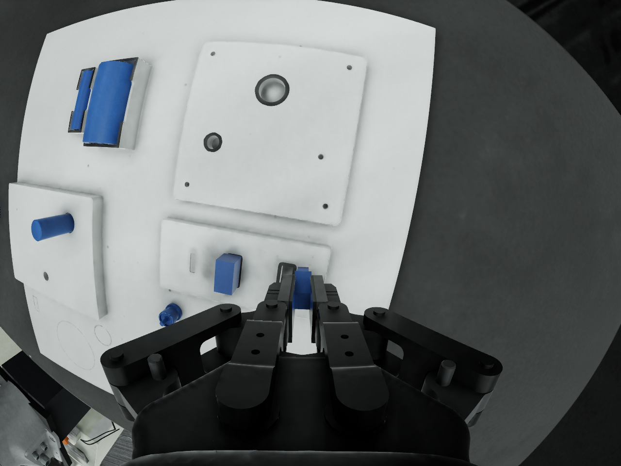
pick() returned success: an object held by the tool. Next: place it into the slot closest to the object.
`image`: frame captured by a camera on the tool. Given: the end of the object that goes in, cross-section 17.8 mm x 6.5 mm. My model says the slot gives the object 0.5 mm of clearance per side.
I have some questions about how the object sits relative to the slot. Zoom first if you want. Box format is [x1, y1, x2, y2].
[250, 220, 350, 320]
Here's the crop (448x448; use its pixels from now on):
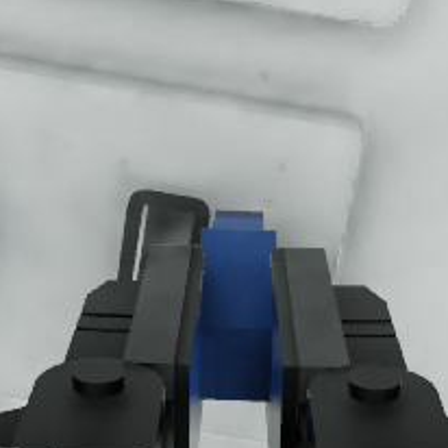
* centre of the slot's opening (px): (159, 271)
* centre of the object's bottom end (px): (236, 271)
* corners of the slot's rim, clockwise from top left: (143, 203), (195, 213), (175, 336), (124, 327)
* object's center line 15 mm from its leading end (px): (235, 321)
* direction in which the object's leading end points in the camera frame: [-0.02, -0.26, 0.97]
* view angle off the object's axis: 25°
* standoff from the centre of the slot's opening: 9.7 mm
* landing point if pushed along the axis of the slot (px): (239, 247)

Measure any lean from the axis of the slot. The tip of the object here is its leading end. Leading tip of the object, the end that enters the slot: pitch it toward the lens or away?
Away

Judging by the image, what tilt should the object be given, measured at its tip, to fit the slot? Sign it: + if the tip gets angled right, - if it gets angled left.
2°

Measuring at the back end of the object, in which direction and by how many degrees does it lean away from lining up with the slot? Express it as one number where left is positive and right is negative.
-2°

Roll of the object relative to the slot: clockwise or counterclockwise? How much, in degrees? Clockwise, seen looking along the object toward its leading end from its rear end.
7° counterclockwise

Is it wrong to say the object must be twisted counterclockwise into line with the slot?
Yes

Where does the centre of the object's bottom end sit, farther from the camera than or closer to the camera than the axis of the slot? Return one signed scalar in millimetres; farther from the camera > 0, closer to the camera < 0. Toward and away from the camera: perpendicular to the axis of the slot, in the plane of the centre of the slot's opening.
-6.0

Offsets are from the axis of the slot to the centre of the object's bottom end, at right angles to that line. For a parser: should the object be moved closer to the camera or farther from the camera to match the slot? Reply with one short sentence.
It should be moved farther from the camera.
